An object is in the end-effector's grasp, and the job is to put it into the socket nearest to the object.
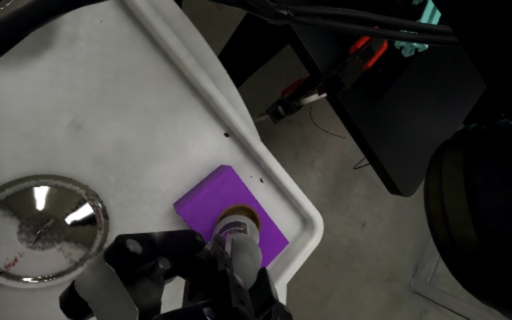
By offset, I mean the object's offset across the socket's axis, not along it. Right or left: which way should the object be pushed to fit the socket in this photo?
It should be pushed to the right.
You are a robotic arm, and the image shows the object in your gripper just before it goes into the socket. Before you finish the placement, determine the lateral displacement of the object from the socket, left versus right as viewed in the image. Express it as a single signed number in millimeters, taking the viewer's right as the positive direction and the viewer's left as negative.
-7 mm
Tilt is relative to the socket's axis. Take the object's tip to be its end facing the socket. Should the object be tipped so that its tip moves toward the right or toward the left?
Its tip should move toward the left.
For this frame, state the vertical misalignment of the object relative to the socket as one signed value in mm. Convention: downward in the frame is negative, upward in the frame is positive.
-4 mm
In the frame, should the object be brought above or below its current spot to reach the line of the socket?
Above
